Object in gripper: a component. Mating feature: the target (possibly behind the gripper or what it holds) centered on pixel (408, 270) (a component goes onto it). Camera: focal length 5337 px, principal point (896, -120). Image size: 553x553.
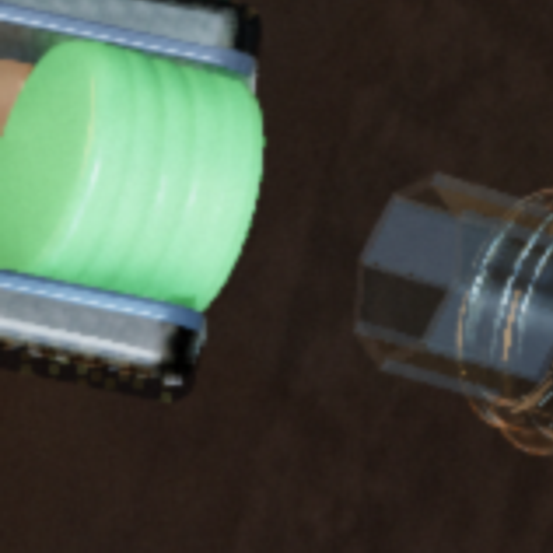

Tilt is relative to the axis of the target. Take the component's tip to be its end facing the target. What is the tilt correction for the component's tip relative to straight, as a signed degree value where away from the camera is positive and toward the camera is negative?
+6°
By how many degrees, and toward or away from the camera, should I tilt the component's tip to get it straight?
6 degrees, away from the camera.
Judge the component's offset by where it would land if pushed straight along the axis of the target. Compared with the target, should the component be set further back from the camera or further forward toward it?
Further back
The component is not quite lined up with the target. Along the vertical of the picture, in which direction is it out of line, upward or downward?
Upward
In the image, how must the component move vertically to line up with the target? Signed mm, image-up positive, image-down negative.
-0.7 mm
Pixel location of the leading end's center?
(204, 202)
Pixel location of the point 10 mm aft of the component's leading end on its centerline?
(111, 176)
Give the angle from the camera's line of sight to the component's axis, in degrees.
67
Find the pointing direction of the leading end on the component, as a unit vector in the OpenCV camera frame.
[0.83, 0.27, 0.48]
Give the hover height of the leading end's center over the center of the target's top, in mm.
26.0
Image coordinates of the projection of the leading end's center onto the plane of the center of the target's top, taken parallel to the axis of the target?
(426, 268)
